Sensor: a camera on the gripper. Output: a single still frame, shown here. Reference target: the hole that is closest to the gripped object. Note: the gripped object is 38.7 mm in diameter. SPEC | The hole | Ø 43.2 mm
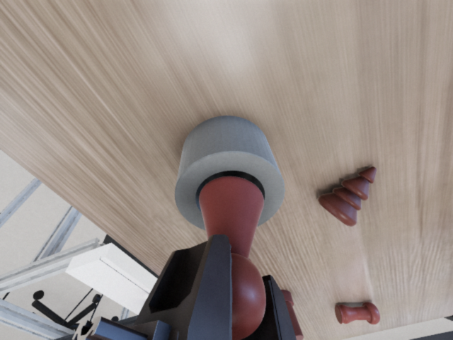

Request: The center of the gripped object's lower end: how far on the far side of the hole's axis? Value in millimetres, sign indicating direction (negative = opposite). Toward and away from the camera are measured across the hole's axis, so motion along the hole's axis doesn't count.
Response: -2.3

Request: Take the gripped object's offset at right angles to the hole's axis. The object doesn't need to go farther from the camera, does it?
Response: Yes, it does.

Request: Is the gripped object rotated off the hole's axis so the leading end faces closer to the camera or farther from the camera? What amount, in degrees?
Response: 1° closer

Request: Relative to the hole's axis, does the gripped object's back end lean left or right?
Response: left

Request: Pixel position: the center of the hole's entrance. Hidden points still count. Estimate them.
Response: (230, 198)

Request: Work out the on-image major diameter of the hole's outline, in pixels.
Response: 70

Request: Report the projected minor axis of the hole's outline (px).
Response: 51

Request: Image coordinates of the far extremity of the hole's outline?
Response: (232, 222)

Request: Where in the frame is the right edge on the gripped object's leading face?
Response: (263, 199)

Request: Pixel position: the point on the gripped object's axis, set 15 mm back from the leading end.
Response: (229, 218)

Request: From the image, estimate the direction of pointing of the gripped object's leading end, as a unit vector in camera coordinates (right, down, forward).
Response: [0.07, -0.61, 0.79]

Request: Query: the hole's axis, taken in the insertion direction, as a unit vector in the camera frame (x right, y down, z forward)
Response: [-0.06, -0.59, 0.81]

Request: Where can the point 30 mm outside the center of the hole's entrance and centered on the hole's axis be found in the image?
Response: (234, 238)

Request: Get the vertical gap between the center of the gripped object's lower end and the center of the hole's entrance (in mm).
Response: 3.2

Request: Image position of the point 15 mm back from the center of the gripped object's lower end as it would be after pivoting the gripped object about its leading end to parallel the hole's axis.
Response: (233, 218)

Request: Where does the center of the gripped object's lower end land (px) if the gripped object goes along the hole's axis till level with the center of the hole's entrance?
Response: (230, 195)

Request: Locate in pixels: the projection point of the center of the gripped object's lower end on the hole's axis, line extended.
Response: (230, 202)
